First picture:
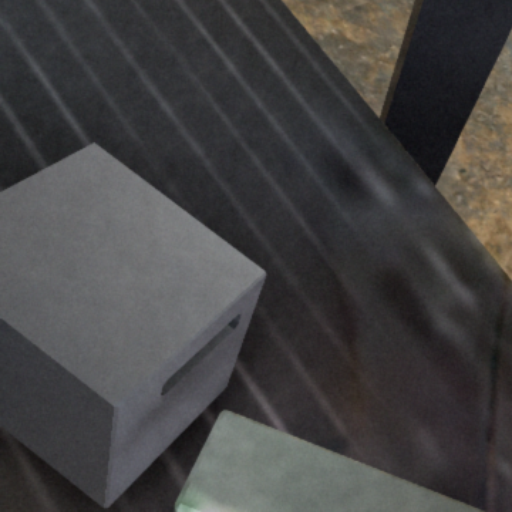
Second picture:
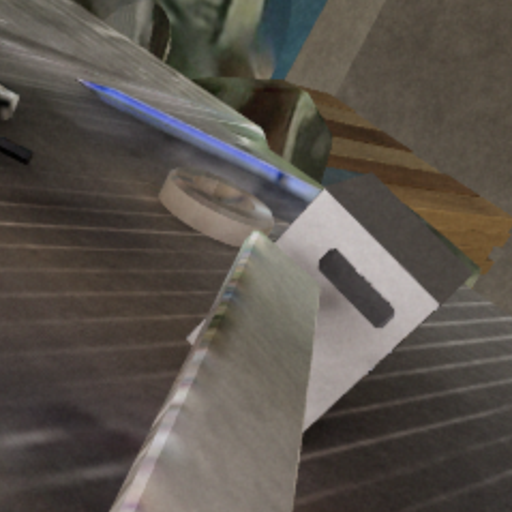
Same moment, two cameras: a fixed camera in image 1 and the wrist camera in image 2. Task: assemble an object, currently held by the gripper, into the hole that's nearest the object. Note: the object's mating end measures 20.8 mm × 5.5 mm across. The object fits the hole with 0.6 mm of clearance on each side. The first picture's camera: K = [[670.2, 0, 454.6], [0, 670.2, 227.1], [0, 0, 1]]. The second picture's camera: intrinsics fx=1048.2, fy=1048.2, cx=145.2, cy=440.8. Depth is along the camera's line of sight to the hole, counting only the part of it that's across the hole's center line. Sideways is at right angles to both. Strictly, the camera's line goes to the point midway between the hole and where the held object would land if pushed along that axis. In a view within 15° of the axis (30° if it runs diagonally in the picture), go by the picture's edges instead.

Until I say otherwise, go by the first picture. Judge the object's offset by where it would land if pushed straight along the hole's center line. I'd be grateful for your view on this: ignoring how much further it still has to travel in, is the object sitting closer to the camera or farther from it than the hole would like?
closer

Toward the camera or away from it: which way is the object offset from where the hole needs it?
Toward

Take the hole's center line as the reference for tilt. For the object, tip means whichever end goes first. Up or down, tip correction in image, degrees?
Up 15°

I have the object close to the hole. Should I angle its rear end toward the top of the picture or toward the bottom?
Bottom

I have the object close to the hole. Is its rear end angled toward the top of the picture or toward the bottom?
Top

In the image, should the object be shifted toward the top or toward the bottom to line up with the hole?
Toward the top

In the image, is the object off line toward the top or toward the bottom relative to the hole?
Toward the bottom

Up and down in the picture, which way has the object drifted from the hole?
Down
